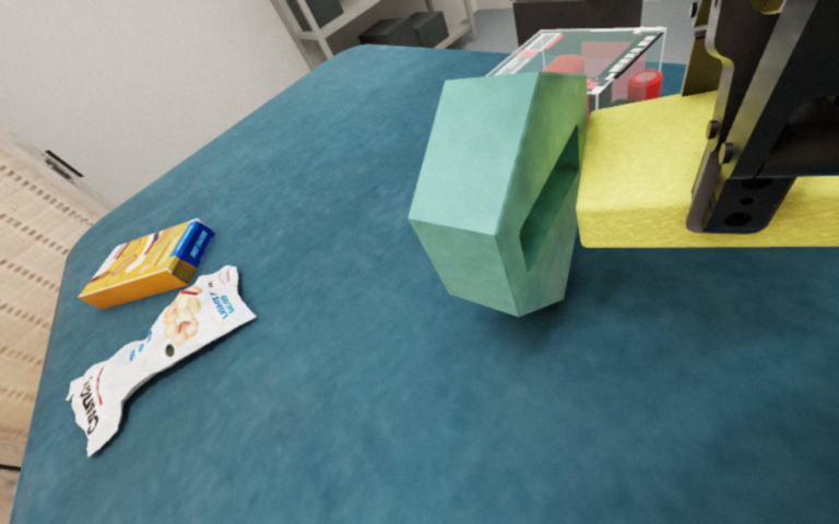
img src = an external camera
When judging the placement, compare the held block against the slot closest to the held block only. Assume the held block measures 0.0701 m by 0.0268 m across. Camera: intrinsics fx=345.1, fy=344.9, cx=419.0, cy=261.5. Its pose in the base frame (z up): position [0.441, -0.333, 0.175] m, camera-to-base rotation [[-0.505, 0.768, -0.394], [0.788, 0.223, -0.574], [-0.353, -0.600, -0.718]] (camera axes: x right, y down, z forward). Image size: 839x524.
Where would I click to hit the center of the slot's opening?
(553, 196)
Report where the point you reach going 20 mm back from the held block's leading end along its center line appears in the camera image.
(634, 170)
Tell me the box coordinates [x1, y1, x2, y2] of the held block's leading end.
[574, 110, 592, 249]
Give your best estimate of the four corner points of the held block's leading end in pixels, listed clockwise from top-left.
(589, 110), (592, 152), (580, 249), (574, 208)
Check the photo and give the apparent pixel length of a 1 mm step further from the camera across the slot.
0.7
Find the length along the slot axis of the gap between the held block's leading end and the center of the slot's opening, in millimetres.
8.2
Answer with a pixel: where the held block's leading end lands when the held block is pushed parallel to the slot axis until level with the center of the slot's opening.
(567, 174)
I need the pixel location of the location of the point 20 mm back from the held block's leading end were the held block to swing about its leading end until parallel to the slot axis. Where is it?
(632, 179)
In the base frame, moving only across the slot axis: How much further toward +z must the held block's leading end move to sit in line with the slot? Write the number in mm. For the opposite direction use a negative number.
3.2
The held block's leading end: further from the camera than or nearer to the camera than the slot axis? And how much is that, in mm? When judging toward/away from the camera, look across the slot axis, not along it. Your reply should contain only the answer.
16.0 mm further
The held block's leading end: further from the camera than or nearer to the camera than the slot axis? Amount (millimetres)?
16.0 mm further
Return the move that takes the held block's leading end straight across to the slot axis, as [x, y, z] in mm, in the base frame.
[19.0, 0.0, 3.2]
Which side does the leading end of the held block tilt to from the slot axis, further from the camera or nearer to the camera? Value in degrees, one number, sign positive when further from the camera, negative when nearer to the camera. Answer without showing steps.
-5.8
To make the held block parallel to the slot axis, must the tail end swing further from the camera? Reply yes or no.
No
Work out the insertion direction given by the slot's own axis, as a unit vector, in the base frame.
[0.00, -1.00, 0.00]
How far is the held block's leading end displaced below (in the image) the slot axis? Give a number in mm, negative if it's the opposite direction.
-10.7
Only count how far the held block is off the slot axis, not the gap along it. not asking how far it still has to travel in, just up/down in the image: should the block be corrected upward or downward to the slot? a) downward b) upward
a
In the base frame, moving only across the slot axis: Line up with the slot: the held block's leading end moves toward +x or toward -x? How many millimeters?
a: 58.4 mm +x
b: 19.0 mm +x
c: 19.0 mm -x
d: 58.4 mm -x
b
